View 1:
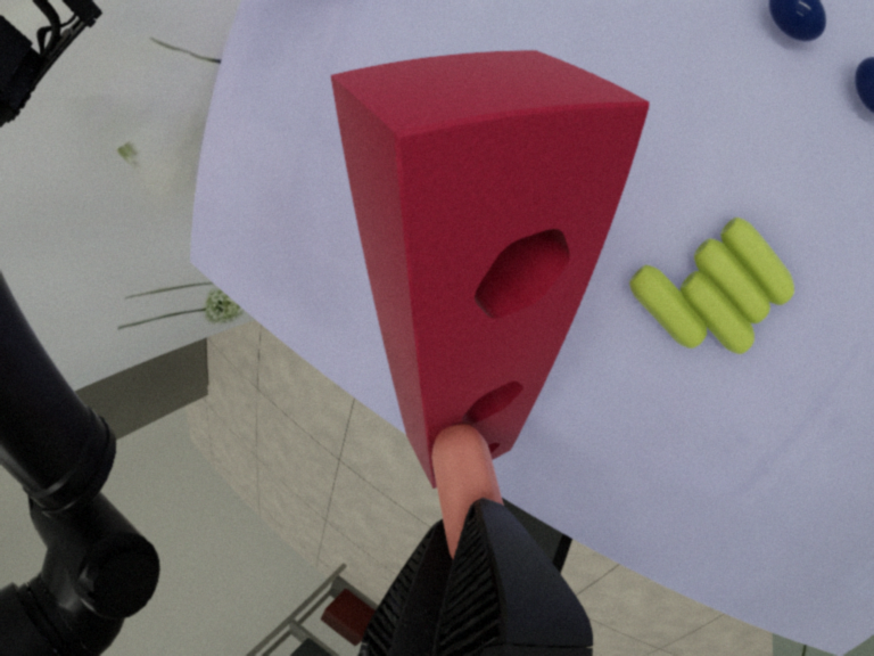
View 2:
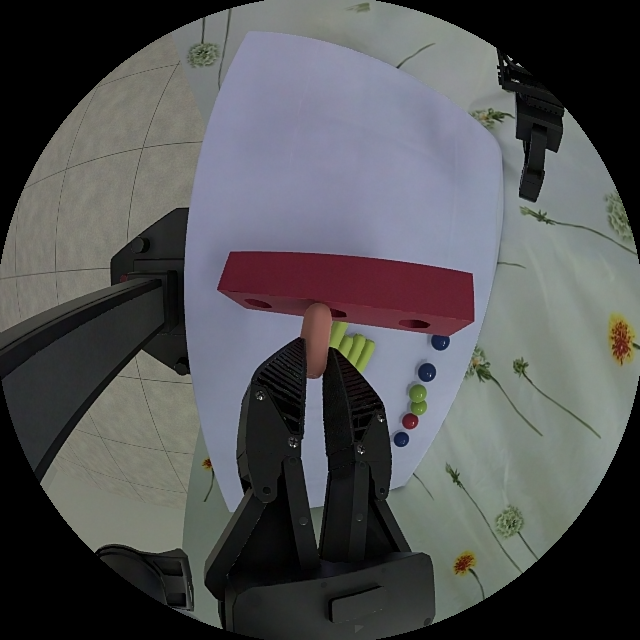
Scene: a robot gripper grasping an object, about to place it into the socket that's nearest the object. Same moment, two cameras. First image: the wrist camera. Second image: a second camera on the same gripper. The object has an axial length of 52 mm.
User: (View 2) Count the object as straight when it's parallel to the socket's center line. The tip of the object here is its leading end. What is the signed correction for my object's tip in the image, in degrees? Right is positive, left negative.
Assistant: 2°

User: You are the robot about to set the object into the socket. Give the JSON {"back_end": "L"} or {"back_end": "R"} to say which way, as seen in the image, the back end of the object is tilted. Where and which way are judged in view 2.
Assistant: {"back_end": "R"}

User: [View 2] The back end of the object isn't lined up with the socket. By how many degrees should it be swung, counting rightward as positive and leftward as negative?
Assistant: -2°

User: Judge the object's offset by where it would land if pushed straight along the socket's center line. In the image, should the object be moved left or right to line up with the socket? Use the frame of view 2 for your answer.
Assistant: Right

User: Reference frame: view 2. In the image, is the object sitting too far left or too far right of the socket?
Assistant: Left

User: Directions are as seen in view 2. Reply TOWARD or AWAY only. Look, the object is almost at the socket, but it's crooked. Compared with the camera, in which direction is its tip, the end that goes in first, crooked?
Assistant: AWAY

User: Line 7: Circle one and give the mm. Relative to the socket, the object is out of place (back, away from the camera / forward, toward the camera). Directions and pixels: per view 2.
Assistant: Forward, toward the camera, 14.8 mm
